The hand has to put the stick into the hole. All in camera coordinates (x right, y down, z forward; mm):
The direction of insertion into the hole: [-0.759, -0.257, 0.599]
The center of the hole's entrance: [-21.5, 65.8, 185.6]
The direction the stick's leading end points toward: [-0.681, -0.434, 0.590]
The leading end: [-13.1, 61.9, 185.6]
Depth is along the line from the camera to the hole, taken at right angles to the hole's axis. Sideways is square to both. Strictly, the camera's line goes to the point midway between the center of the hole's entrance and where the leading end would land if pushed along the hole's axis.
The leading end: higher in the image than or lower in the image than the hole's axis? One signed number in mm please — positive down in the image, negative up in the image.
-7.4

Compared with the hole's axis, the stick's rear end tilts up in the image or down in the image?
down

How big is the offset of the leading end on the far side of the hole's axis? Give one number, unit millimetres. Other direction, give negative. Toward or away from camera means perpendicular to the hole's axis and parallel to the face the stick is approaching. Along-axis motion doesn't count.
1.2
